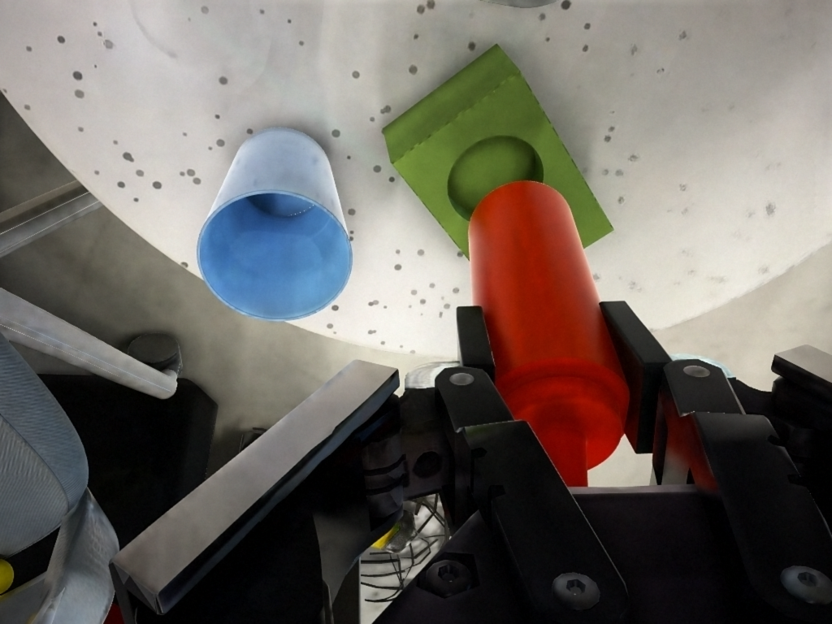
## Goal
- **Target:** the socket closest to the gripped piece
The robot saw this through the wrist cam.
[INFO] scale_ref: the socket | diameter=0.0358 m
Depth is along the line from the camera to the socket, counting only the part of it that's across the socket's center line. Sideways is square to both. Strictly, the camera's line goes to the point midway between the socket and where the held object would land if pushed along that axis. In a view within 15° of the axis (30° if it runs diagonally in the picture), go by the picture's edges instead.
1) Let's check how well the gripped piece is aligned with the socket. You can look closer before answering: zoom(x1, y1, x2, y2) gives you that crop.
zoom(310, 0, 800, 490)
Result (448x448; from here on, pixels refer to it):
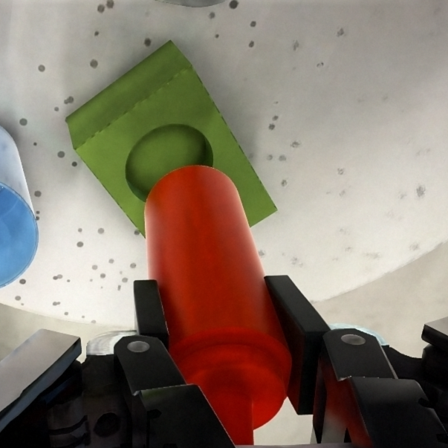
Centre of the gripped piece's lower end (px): (191, 207)
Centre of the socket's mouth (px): (169, 166)
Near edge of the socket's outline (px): (150, 129)
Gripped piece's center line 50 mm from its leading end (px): (217, 287)
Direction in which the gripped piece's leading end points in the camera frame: [-0.02, -0.57, 0.82]
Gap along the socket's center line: 29.2 mm
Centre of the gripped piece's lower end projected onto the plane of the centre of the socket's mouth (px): (172, 172)
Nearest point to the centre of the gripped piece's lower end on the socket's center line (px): (187, 201)
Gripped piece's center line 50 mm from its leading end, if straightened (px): (234, 290)
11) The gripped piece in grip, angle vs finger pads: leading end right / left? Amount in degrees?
Left, 2 degrees
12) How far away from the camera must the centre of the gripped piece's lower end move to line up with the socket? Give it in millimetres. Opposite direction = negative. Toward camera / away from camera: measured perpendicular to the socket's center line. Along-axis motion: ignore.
-2.9
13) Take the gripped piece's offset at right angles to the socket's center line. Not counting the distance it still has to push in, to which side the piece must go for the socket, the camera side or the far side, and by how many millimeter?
To the camera side, 2.9 mm.
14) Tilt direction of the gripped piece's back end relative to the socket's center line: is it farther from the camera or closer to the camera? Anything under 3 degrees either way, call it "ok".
Closer
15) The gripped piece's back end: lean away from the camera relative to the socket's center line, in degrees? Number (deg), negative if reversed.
-4
